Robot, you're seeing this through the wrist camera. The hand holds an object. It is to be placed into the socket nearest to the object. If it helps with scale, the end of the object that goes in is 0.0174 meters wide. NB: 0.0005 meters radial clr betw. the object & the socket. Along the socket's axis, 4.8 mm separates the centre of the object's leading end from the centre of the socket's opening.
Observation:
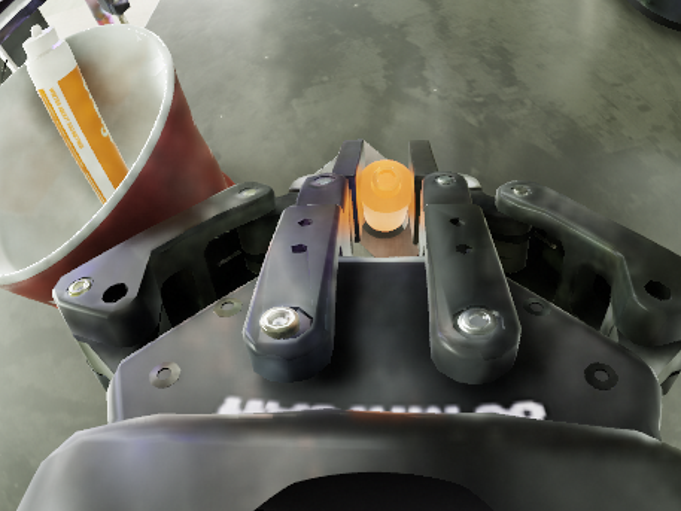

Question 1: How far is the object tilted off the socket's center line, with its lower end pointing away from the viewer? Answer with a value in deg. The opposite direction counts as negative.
6
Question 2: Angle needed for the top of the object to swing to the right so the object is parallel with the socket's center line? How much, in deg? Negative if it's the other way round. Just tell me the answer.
0
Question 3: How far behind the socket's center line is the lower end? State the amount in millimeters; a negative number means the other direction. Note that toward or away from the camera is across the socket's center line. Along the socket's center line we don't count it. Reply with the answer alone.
-0.3
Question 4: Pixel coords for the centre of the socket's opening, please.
[384, 216]
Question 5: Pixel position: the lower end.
[384, 211]
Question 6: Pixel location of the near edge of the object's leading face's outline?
[383, 231]
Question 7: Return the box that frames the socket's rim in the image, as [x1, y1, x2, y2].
[359, 195, 408, 238]
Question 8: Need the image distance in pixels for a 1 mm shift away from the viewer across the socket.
2.4
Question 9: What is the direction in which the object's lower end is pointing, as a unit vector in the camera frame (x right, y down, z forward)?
[-0.01, 0.32, 0.95]
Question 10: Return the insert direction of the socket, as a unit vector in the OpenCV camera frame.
[-0.02, 0.41, 0.91]
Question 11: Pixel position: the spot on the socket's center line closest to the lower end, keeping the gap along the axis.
[384, 210]
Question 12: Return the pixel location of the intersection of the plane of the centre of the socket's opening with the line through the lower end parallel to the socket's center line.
[384, 217]
